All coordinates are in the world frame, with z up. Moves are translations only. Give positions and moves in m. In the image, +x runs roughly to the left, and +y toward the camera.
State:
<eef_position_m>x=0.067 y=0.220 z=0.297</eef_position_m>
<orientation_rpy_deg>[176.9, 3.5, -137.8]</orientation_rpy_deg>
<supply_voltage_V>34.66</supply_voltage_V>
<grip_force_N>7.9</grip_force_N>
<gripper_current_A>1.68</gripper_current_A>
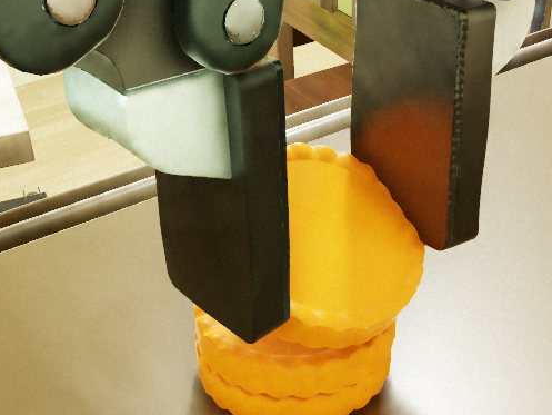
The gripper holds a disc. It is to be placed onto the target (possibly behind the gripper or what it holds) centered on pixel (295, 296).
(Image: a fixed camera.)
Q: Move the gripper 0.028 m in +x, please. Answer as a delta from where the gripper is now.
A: x=0.028 y=0.000 z=0.000
